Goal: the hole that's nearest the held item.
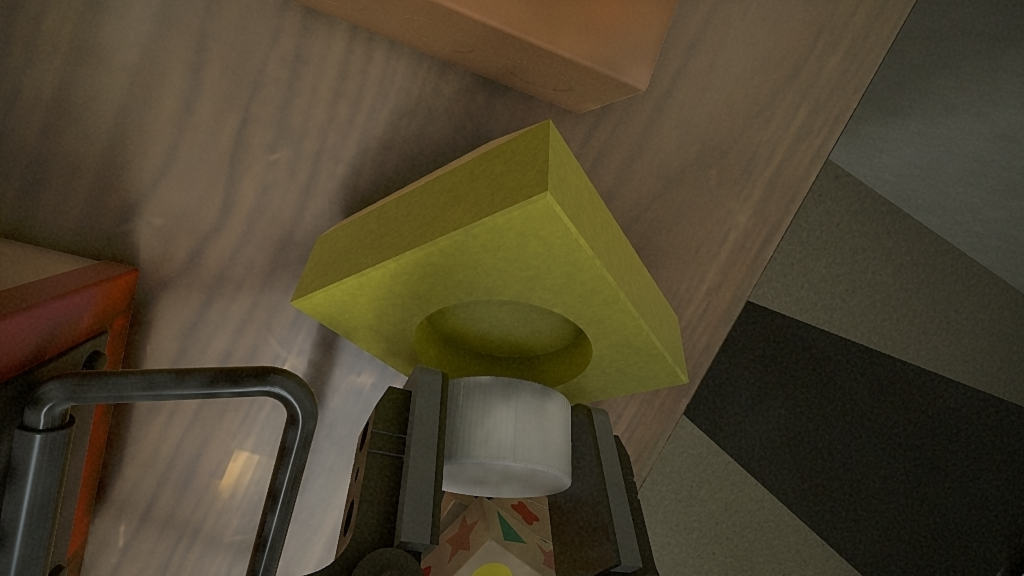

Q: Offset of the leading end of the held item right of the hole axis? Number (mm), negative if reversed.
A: -0.1

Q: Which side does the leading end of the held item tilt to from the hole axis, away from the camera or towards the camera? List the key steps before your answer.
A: If it were straight, the held item would be seen about 66° from end-on
It's seen about 70° from end-on
Its rear end leans 70 - 66 = 4° away from the camera, so its leading end points towards the camera
Final answer: Towards

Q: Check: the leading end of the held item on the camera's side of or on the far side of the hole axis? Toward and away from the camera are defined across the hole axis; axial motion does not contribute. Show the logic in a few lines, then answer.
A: Leading end at [496, 405], hole at [502, 352]
Gap along the axis ≈ 7.5 mm
Pushed straight in, it lands at [499, 377]
Its miss has a component of 25.3 px away from the camera
Scale that way ≈ 1.94 px/mm
Offset = 25.3 / 1.94 = 13.0 mm
Final answer: Far side
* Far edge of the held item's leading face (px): [494, 427]
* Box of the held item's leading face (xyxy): [423, 375, 570, 427]
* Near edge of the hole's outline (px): [506, 300]
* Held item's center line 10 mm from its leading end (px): [494, 445]
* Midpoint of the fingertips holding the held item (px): [500, 427]
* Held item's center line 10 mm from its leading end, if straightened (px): [493, 444]
